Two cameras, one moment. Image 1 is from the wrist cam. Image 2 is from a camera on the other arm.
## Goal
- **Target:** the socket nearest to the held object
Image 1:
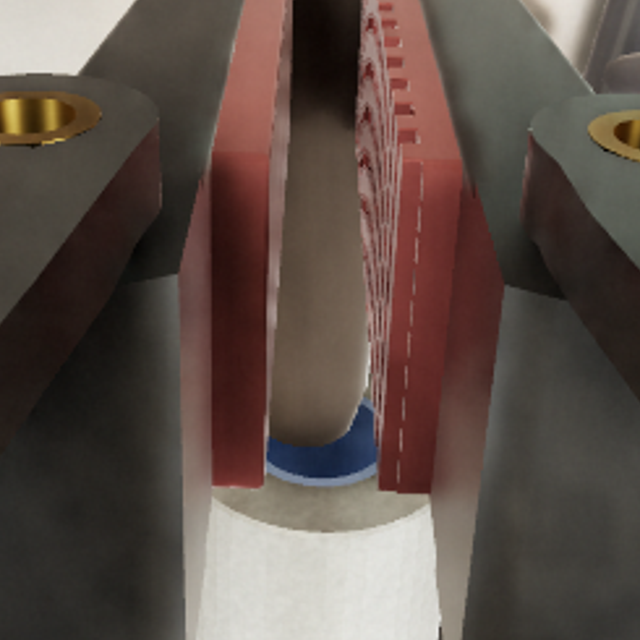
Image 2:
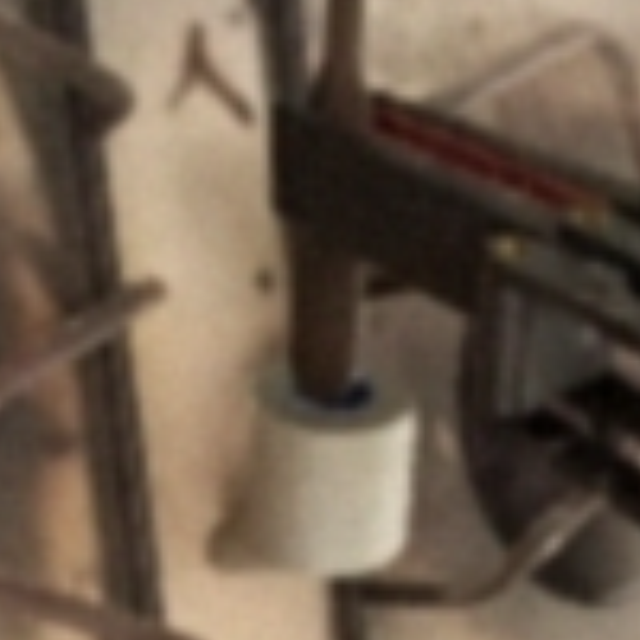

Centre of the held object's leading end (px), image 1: (304, 421)
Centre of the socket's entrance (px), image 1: (319, 433)
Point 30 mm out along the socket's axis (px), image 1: (332, 220)
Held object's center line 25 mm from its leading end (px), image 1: (313, 249)
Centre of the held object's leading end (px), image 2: (321, 390)
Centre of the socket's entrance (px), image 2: (333, 391)
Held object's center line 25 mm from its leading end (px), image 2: (327, 285)
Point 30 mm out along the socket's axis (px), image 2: (340, 264)
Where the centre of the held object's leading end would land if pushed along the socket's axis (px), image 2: (321, 391)
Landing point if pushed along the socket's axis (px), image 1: (304, 423)

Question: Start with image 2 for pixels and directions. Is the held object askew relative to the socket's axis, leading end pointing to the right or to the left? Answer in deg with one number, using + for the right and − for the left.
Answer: -1

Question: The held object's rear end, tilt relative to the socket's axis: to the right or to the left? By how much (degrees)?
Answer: 1° right

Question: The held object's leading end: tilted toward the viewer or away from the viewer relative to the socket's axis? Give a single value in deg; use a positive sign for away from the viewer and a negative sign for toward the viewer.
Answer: 0
